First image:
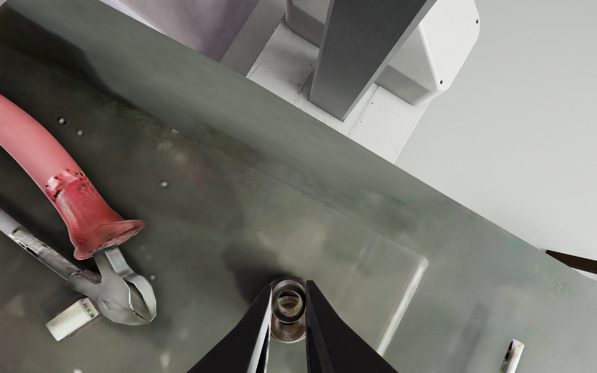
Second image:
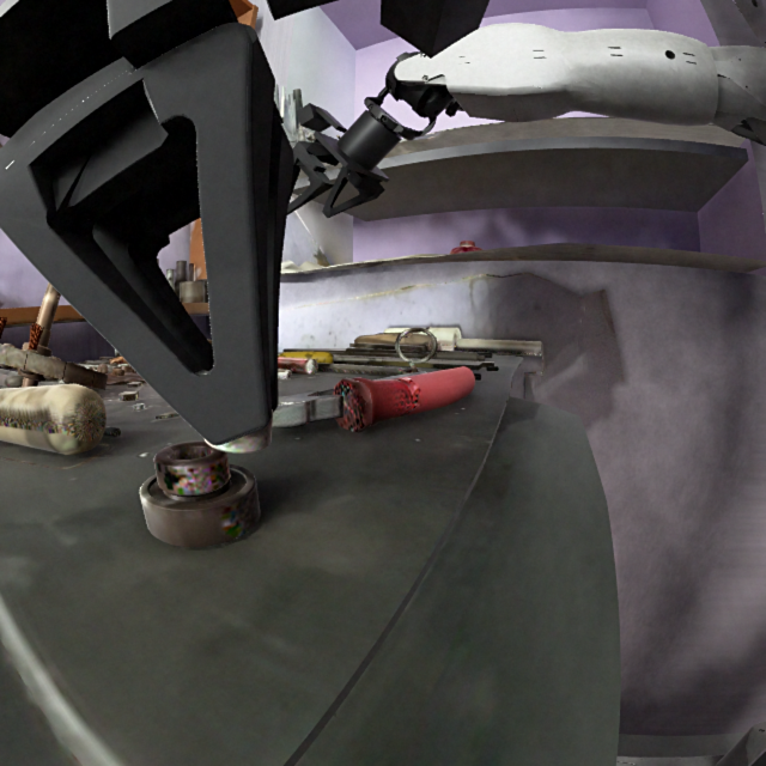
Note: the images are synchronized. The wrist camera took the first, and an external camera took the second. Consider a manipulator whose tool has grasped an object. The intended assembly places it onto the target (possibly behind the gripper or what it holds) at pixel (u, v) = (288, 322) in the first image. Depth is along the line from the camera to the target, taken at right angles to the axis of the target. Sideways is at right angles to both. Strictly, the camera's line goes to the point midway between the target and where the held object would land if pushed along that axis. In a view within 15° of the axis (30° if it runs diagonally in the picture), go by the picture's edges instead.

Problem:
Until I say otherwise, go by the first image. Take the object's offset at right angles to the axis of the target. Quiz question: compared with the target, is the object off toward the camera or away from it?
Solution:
Toward it
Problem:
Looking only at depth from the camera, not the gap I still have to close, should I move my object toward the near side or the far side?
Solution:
Toward the far side.
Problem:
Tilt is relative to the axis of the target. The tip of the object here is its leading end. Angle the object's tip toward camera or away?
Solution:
toward
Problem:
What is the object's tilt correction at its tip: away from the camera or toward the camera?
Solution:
The tip needs 8° toward the camera.
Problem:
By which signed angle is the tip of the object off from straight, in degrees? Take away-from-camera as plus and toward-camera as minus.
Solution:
+8°
